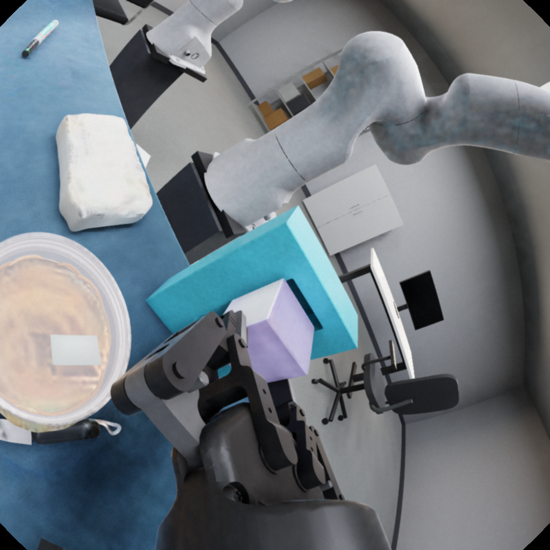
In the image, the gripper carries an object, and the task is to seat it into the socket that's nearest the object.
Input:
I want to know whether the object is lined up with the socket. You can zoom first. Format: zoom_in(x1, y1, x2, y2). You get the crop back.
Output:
zoom_in(200, 220, 360, 380)
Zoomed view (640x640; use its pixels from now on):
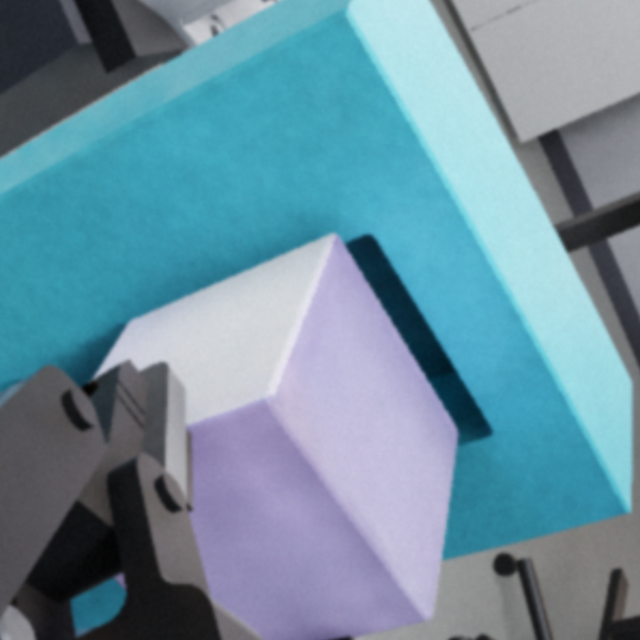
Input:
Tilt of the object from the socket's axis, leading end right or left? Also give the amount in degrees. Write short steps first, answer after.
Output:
Leading end at x=293, y=374
50 mm back along its center line: x=226, y=553
If it were straight, that would be at x=215, y=557
The difference has a component of 9.8 px right
At about 6.06 px/mm, that's 9.8 / 6.06 = 1.6 mm
Its tail end leans asin(1.6 / 50) = 2° that way, so its leading end points left
=> Left, 2 degrees
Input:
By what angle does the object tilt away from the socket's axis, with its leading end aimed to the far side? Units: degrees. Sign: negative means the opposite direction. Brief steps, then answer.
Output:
Leading end at x=293, y=374
50 mm back along its center line: x=226, y=553
If it were straight, that would be at x=215, y=557
The difference has a component of 7.6 px to the near side
At about 3.63 px/mm, that's 7.6 / 3.63 = 2.1 mm
Its tail end leans asin(2.1 / 50) = 2° that way, so its leading end points to the far side
=> 2
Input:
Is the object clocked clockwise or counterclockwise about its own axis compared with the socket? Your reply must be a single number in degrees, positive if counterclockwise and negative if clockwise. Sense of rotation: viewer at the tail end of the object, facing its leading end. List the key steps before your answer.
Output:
Across its leading end, its midline runs from x=226, y=276 to x=354, y=462
Matched to the socket, that would run from x=225, y=277 to x=354, y=462
So it's rolled about 0°
=> 0
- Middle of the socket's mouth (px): x=327, y=377
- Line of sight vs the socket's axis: 41 degrees
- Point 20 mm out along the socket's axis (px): x=302, y=442
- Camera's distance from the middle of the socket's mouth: 20.8 cm
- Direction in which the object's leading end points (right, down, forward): [0.21, -0.47, 0.86]
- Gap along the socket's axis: 2.4 mm
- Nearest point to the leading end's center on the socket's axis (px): x=324, y=384
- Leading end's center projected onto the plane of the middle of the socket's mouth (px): x=296, y=367
